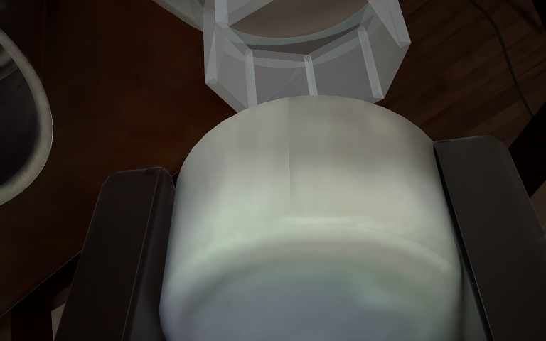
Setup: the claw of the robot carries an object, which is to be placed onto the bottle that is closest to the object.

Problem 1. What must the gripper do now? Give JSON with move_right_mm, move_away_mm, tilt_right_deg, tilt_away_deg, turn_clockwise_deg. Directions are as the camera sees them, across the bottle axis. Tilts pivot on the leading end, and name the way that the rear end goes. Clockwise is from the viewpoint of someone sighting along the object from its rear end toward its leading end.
{"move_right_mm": 1.7, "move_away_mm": -5.1, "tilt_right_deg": 4, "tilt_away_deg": 11, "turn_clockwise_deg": 0}
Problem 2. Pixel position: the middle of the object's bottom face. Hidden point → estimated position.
(312, 204)
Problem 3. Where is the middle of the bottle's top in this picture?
(305, 63)
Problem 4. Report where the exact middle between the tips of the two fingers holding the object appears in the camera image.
(313, 212)
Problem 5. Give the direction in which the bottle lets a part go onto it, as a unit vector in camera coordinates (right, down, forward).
[-0.08, -0.80, 0.60]
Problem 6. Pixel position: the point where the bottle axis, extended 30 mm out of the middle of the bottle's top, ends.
(342, 293)
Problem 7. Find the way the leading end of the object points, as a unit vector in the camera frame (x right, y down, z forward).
[0.01, -0.67, 0.74]
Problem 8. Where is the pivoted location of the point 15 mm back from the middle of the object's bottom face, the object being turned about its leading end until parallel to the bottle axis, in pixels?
(331, 333)
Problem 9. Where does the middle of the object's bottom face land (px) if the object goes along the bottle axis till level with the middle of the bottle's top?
(296, 94)
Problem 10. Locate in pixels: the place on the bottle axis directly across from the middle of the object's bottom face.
(323, 175)
